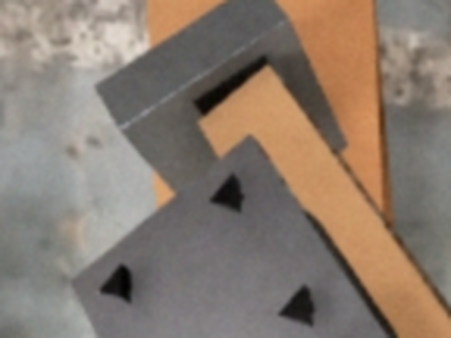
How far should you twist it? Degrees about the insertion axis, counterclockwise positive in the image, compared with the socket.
-9
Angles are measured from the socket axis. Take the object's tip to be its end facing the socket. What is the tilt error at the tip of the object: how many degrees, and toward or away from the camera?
4° away from the camera
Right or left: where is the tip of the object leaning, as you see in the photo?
right
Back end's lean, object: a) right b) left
b
